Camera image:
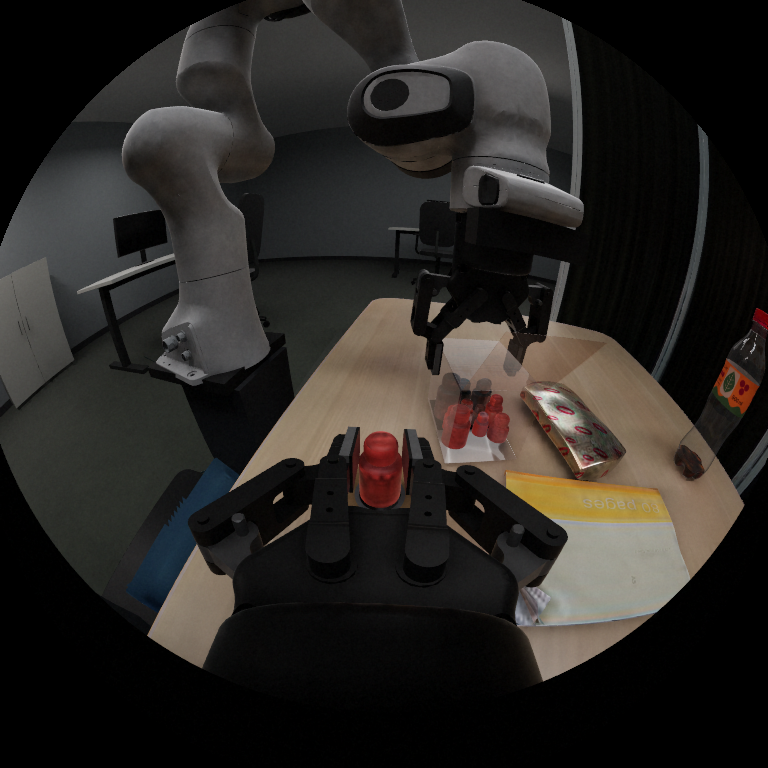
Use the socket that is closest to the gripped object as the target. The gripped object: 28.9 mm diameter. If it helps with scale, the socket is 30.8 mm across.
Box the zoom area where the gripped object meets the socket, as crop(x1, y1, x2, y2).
crop(320, 430, 440, 550)
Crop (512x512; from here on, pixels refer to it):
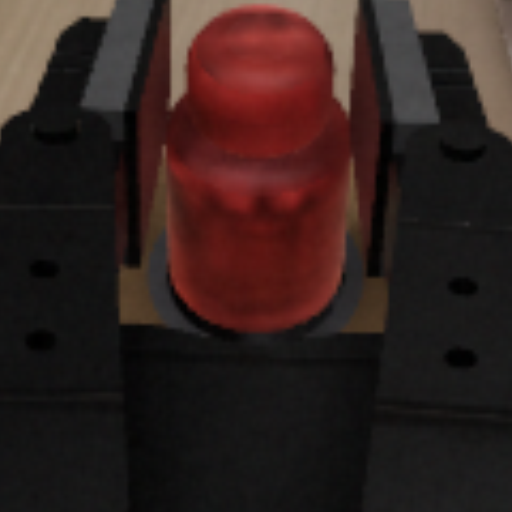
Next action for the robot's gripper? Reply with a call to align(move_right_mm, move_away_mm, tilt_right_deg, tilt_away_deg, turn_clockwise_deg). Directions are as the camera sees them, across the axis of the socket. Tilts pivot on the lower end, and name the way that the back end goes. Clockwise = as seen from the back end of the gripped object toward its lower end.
align(0.0, 3.5, 0, 0, 0)
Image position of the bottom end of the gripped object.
(256, 263)
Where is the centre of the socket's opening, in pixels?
(255, 272)
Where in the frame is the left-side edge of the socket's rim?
(167, 268)
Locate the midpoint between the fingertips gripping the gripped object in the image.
(260, 74)
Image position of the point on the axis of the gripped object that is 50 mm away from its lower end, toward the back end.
(260, 55)
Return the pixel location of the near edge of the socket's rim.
(252, 346)
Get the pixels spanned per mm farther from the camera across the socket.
4.6
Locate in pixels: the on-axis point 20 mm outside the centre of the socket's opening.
(258, 203)
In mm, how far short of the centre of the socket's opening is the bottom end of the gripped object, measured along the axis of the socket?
7.9 mm
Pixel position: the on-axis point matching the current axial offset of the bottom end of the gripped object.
(256, 246)
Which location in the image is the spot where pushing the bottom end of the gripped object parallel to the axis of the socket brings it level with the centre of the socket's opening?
(255, 288)
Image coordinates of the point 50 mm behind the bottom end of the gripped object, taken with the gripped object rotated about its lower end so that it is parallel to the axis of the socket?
(263, 57)
